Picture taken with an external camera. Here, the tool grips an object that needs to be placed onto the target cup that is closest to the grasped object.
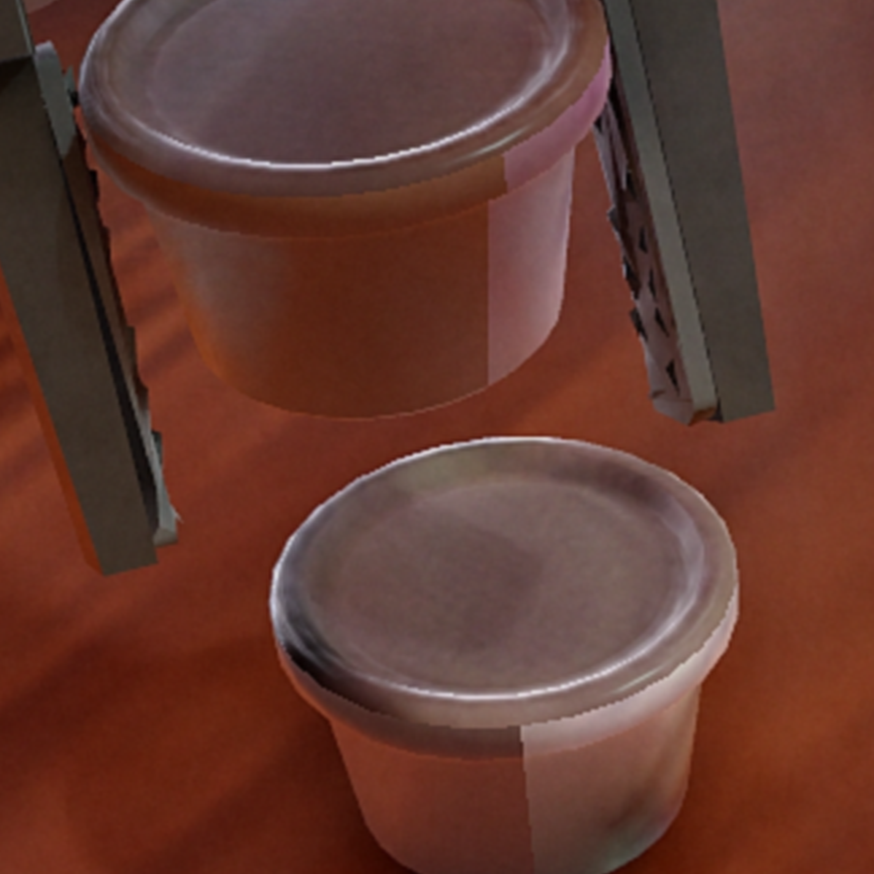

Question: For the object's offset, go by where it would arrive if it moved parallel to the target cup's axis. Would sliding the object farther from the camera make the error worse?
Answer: No

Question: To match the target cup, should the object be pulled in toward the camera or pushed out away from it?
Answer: Pushed out

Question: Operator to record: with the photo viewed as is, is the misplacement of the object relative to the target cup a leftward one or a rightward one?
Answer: Leftward

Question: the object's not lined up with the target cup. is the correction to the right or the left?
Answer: to the right
